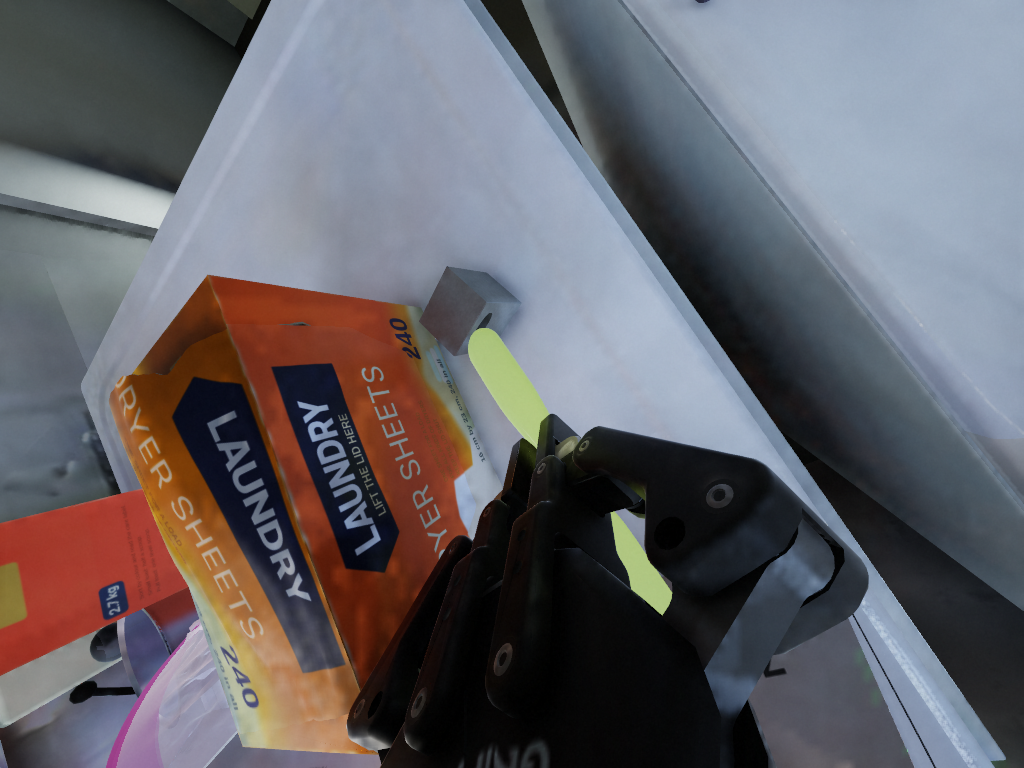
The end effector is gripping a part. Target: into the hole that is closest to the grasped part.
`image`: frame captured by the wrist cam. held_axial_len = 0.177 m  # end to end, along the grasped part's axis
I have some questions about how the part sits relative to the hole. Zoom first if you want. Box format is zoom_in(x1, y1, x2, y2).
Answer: zoom_in(400, 280, 610, 490)
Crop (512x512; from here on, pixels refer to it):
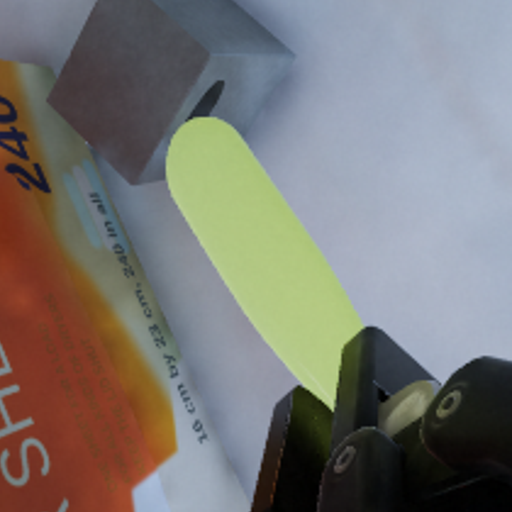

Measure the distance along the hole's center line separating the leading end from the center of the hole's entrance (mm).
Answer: 1.7

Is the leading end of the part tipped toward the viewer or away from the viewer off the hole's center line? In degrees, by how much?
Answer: 5 degrees away

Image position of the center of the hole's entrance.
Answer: (195, 121)

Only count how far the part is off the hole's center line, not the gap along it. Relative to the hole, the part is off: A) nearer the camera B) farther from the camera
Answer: A

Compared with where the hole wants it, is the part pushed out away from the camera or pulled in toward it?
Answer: Pulled in

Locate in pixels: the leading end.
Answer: (181, 128)

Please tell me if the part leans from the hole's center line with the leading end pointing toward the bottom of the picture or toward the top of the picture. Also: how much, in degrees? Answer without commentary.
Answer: 12 degrees up

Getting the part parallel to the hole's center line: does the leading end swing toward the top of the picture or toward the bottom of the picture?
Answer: Down

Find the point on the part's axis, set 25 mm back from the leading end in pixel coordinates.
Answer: (239, 218)
